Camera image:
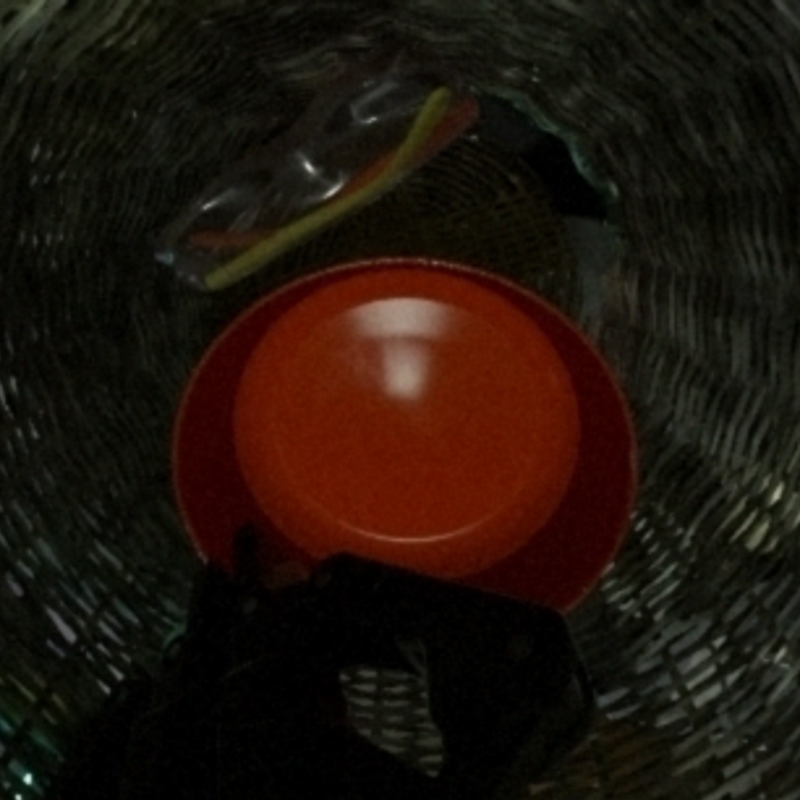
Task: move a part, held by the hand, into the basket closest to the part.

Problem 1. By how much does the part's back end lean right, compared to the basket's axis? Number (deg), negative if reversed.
-1
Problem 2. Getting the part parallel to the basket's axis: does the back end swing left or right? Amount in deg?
Right, 1°
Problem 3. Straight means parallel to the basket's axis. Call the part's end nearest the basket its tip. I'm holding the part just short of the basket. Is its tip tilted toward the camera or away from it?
Away from the camera.
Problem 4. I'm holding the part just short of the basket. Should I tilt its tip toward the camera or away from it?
Toward the camera.
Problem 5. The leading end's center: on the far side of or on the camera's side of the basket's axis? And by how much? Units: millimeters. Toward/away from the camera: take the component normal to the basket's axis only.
Far side, 31.7 mm
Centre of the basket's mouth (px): (403,324)
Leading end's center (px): (406,429)
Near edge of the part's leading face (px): (405,281)
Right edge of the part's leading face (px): (549,435)
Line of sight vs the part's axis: 26°
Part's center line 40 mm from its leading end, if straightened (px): (405,507)
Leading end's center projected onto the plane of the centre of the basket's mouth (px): (406,418)
